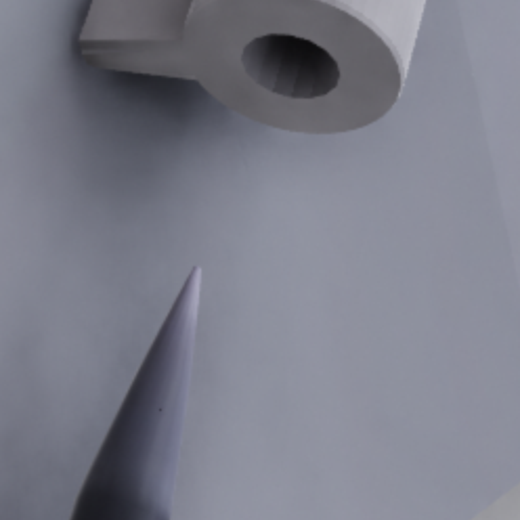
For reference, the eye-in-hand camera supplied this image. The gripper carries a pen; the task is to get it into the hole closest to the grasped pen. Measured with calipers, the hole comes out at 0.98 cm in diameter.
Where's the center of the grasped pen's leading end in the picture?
(197, 268)
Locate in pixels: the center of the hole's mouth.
(290, 67)
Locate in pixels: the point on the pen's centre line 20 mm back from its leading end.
(140, 456)
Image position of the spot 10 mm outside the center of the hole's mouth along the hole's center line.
(265, 152)
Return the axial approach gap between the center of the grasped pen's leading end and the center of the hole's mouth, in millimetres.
22.0 mm
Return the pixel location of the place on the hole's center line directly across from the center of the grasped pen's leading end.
(234, 260)
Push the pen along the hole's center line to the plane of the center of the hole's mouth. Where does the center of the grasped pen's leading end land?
(253, 80)
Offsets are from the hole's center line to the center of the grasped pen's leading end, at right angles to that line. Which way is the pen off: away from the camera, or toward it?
away
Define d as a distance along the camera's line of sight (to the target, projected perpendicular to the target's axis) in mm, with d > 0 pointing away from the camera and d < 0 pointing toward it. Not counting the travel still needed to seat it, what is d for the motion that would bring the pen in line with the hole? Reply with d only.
-3.8
